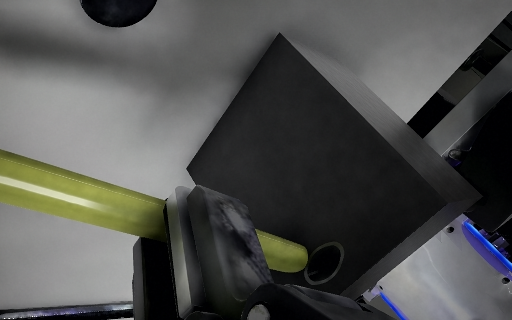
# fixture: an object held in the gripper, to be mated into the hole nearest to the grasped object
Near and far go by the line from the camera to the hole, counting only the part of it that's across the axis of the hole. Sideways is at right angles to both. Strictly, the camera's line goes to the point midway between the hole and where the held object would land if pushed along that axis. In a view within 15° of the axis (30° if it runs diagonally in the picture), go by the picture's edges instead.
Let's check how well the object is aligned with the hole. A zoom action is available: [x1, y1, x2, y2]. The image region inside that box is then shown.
[230, 190, 360, 320]
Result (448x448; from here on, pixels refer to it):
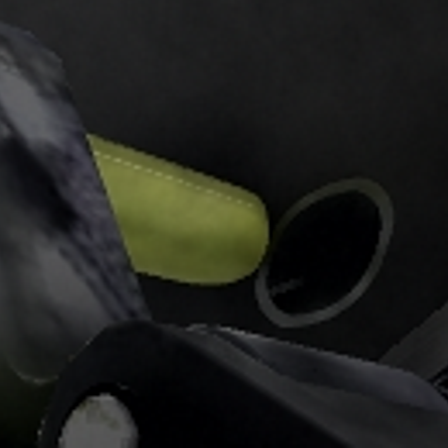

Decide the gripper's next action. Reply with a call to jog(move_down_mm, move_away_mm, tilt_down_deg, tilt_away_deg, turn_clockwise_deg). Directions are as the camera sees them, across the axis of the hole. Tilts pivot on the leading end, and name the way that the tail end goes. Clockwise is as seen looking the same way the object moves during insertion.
jog(3.1, -7.5, 22, -5, 0)
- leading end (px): [243, 244]
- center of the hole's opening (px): [322, 253]
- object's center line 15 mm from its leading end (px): [135, 214]
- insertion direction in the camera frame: [0.65, 0.03, 0.76]
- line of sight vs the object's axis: 46 degrees
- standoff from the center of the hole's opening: 2 mm
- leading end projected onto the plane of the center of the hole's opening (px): [254, 241]
